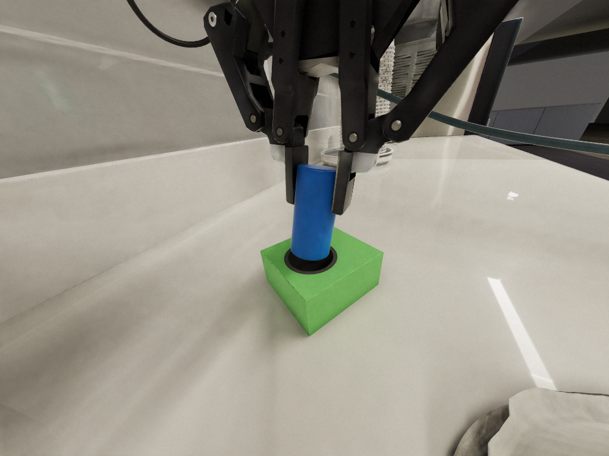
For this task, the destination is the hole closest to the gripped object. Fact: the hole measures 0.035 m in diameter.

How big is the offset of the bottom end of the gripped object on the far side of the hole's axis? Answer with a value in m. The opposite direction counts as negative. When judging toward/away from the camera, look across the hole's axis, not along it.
0.000

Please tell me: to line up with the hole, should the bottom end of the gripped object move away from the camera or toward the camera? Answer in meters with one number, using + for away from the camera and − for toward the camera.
0.000

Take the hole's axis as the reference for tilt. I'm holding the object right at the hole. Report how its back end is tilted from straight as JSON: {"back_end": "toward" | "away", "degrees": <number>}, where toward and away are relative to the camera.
{"back_end": "away", "degrees": 6}

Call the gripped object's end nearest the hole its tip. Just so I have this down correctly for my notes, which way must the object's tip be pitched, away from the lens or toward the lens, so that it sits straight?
Away

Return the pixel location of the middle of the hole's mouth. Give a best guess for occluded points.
x=310, y=255

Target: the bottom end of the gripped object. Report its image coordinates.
x=309, y=250

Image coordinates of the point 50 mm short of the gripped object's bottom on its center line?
x=318, y=184

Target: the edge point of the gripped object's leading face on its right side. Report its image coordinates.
x=328, y=251

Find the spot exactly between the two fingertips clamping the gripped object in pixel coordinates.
x=317, y=205

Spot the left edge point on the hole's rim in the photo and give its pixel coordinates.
x=288, y=257

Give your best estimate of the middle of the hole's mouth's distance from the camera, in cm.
14.7 cm

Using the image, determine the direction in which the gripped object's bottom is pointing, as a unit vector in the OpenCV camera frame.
[-0.10, 0.91, 0.40]

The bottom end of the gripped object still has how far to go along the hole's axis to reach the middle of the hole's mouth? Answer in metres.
0.005 m

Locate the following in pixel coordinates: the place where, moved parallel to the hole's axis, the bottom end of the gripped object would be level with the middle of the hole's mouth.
x=310, y=255

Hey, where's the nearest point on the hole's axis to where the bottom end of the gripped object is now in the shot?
x=310, y=250
